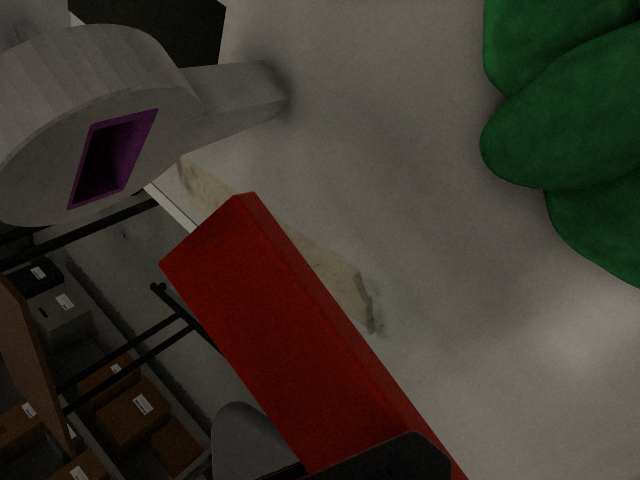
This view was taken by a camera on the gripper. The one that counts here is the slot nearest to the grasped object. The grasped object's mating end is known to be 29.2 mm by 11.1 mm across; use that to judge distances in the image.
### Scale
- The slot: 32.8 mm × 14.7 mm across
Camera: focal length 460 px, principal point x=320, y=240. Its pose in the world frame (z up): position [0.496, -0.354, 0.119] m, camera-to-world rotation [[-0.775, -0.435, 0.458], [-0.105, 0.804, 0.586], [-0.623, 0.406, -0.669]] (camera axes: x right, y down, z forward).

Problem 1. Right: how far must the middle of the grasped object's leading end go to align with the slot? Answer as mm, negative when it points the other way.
-10
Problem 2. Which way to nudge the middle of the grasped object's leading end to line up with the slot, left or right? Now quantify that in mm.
Left, 10 mm
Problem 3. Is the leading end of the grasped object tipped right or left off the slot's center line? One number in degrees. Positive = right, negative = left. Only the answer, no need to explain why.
-1
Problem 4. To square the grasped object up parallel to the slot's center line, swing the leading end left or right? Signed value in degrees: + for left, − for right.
-1
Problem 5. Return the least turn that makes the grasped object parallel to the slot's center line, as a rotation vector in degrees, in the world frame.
[1, 1, 0]
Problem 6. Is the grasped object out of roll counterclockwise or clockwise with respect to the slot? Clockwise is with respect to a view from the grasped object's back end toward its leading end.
Clockwise
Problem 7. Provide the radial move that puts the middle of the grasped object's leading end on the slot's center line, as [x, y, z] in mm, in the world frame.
[2.8, 4.2, 8.7]
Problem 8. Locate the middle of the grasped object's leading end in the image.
x=204, y=226
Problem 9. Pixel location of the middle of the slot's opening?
x=109, y=163
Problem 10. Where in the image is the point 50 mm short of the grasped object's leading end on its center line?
x=323, y=388
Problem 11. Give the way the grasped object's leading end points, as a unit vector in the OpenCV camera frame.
[-0.60, -0.80, 0.04]
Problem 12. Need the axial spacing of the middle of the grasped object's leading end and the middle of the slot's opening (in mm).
27 mm
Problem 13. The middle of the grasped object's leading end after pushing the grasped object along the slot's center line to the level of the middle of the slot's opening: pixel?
x=144, y=142
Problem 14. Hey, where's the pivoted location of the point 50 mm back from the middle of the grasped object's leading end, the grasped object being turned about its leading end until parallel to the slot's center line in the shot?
x=321, y=391
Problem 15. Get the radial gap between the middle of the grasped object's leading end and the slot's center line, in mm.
10 mm
